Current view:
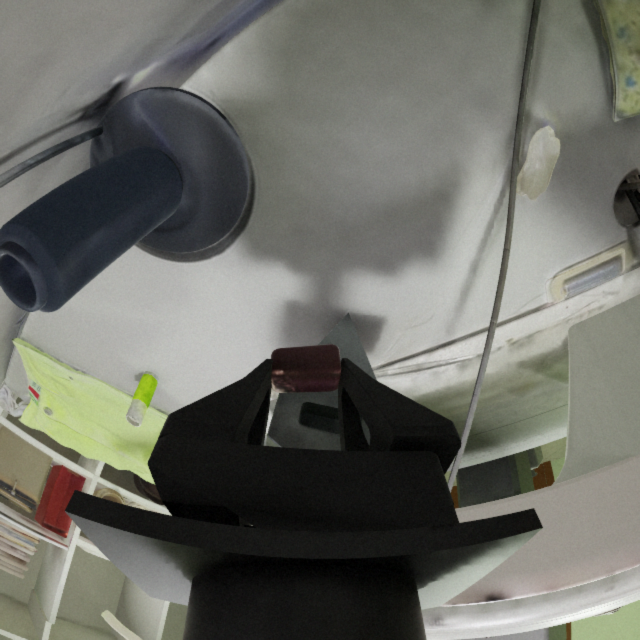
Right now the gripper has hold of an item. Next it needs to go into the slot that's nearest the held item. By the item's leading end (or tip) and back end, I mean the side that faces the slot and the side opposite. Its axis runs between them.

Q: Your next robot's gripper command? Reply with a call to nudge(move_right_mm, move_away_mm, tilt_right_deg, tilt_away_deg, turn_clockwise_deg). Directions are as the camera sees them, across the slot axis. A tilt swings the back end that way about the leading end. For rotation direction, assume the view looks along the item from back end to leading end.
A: nudge(18.4, -4.3, 8, 10, 13)
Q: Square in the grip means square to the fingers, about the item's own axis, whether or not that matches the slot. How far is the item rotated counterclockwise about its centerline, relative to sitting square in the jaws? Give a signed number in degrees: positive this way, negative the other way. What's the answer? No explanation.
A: 4
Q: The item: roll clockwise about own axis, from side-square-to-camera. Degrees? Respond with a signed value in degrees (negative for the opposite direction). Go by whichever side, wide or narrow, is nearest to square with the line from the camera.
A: 6
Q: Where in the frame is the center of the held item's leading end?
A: (305, 381)
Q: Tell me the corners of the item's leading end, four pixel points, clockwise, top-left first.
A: (274, 369), (335, 366), (337, 392), (273, 395)
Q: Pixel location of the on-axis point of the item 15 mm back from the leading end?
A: (303, 366)
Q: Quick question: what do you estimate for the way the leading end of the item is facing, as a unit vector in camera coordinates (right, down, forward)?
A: [0.03, 0.60, 0.80]
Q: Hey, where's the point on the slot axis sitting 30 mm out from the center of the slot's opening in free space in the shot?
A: (342, 390)
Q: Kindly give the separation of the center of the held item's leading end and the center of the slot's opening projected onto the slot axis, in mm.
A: 22.4 mm
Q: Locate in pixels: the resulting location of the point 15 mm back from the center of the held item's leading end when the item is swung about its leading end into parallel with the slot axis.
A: (309, 362)
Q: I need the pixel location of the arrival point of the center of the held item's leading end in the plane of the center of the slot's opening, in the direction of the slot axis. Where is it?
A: (300, 403)
